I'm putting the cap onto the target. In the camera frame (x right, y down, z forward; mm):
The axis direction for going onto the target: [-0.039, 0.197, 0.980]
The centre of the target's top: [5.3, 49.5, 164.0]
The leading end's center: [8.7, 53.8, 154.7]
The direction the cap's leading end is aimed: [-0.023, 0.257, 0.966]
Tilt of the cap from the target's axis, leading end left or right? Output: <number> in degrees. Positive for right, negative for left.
1

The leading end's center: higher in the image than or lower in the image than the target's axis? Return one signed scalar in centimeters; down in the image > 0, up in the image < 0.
0.61

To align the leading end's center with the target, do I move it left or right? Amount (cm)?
left, 0.31 cm

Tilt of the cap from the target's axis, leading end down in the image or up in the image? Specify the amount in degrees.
down, 4°
